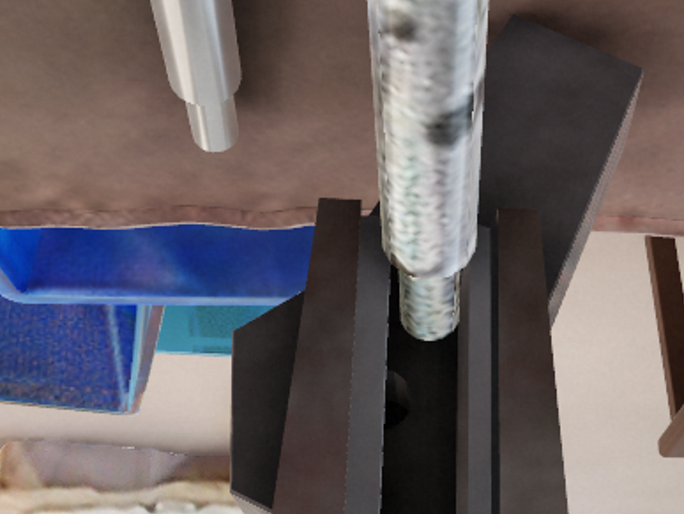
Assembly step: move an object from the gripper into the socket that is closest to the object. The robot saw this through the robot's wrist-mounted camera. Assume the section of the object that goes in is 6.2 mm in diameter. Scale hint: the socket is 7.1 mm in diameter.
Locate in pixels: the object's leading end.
(429,318)
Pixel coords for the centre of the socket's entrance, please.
(378,399)
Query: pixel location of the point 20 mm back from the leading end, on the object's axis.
(429,202)
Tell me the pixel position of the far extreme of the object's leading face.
(426,293)
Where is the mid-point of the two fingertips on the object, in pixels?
(426,250)
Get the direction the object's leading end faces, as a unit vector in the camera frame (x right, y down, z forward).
[-0.06, 0.53, 0.84]
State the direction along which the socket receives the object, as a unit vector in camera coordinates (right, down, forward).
[-0.05, 0.40, 0.92]
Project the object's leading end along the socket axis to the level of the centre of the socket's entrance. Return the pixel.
(430,334)
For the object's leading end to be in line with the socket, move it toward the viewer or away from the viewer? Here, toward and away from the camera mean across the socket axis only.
Toward
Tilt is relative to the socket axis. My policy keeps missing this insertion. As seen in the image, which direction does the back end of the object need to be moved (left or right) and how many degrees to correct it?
Left, 2 degrees
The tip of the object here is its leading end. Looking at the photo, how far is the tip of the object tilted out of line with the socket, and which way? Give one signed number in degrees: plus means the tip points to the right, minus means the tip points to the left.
-2°
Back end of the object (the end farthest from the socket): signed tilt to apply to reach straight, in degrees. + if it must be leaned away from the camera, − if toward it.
-9°
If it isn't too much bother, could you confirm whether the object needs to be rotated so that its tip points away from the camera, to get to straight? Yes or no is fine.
Yes
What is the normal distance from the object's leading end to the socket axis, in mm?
9
